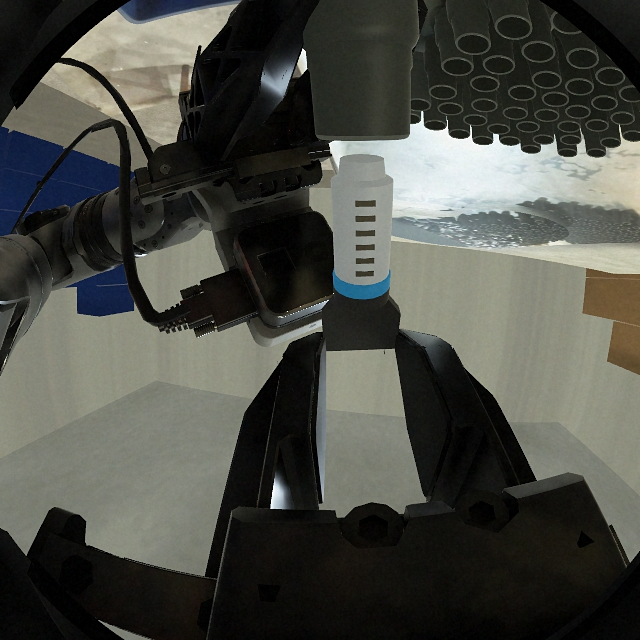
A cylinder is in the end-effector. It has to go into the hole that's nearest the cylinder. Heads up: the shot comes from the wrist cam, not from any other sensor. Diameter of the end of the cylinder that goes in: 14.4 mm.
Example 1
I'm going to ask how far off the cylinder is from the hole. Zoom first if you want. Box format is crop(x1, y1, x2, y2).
crop(230, 90, 480, 340)
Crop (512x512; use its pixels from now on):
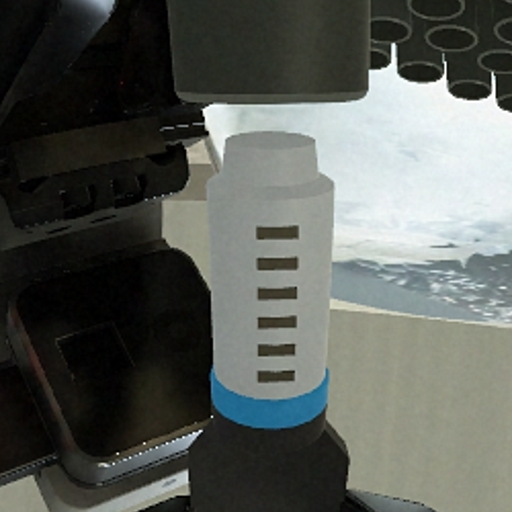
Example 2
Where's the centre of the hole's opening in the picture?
[272, 94]
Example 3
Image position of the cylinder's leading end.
[270, 139]
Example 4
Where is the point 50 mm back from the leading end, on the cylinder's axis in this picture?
[267, 485]
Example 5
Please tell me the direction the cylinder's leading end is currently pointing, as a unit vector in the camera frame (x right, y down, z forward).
[-0.06, -0.77, -0.64]
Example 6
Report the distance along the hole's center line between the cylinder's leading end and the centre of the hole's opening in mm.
5.1 mm
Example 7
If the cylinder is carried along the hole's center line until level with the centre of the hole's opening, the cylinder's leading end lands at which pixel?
[268, 94]
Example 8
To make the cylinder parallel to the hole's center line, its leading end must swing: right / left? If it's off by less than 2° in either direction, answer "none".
none
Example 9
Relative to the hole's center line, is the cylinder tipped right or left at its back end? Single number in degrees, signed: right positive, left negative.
-1.1
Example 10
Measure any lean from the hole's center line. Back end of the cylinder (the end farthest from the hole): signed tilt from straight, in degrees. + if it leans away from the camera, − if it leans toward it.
2.6°
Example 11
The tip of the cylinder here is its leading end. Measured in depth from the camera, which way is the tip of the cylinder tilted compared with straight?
Toward the camera
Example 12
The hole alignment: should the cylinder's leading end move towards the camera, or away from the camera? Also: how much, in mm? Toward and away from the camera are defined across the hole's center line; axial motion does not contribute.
Unclear from this view: somewhere between 5.0 mm towards and 6.0 mm away. I'd look again from closer, or from another side.
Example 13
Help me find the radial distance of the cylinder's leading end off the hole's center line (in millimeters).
0.7 mm
